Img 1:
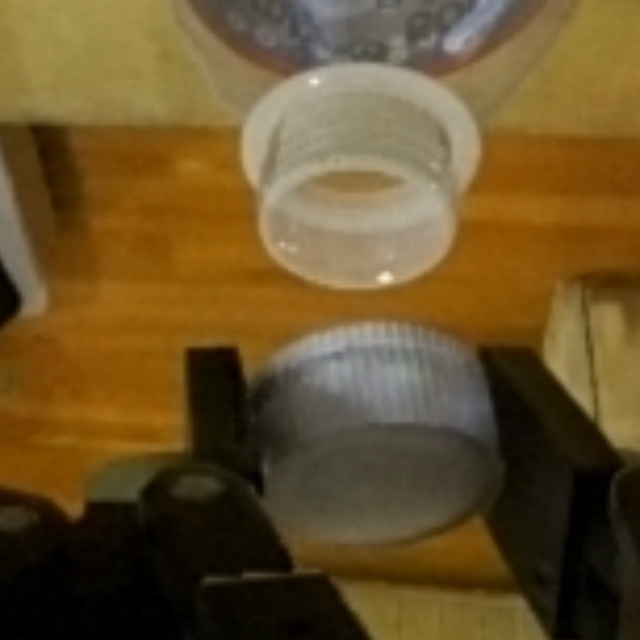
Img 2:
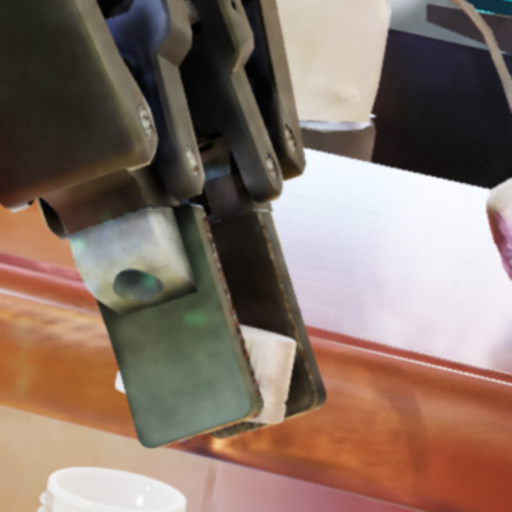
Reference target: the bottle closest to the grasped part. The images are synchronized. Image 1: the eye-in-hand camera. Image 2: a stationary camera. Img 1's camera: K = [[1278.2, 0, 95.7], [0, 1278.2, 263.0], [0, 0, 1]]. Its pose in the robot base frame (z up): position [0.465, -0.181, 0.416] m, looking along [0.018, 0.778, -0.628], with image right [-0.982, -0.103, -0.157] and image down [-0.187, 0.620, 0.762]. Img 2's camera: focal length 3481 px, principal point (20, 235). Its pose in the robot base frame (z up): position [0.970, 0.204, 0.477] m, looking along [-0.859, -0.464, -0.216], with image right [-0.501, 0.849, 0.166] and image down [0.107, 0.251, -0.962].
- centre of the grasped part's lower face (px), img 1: (362, 393)
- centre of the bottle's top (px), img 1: (355, 229)
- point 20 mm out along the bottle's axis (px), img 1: (350, 353)
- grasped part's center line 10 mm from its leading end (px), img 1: (373, 459)
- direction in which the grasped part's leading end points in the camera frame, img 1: [0.00, -0.75, 0.66]
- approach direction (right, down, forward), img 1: [0.16, -0.76, 0.63]
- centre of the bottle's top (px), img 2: (118, 489)
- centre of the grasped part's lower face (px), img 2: (198, 405)
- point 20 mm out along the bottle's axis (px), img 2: (137, 382)
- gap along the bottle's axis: 18 mm
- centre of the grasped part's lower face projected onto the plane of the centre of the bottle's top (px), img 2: (180, 502)
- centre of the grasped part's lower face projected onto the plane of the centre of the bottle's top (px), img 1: (366, 284)
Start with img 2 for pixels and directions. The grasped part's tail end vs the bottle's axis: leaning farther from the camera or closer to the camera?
farther
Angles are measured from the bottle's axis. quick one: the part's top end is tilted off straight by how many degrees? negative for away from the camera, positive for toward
-9.2°
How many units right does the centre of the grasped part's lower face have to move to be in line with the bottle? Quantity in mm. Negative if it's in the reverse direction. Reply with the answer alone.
-11
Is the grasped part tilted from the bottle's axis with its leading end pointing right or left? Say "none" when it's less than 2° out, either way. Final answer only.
none
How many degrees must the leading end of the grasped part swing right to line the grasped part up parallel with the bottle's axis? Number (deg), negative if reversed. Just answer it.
1.1
